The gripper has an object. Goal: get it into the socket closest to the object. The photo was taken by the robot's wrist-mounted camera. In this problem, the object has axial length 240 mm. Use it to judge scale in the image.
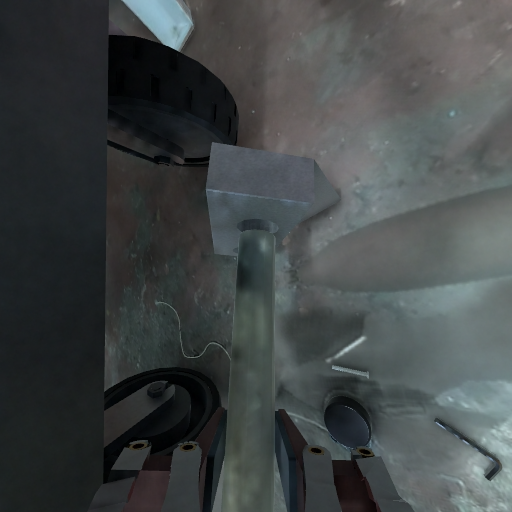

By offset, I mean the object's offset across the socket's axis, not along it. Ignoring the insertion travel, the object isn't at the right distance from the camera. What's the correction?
Bring it closer to the camera.
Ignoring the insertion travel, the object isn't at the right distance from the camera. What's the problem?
It's too far from the camera.
